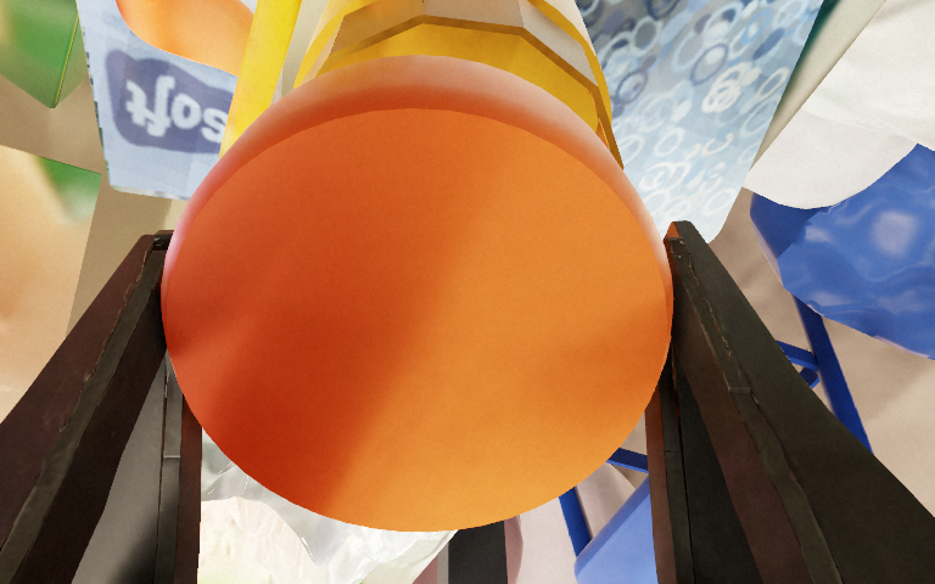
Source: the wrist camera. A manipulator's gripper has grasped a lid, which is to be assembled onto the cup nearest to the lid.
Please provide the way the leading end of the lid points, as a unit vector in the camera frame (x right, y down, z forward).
[-0.04, -0.47, 0.88]
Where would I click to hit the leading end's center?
(423, 276)
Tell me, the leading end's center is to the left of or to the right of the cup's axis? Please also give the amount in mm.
left, 4 mm
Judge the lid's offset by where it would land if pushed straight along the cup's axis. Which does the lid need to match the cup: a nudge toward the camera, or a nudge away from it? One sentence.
It needs a nudge toward the camera.
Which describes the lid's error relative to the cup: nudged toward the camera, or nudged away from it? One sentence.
It's nudged away from the camera.
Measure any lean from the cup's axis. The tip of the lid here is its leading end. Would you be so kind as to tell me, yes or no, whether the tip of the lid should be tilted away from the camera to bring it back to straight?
No
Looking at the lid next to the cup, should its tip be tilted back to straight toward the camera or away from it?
Its tip should be tilted back toward the camera.
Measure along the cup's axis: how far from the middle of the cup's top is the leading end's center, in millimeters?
23 mm
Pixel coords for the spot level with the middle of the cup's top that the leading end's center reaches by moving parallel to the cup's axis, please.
(428, 202)
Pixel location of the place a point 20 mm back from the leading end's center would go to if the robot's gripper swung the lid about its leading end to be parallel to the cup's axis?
(419, 360)
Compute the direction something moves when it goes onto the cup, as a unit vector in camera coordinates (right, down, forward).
[-0.01, -0.61, 0.79]
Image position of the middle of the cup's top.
(451, 188)
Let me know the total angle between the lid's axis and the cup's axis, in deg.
10 degrees
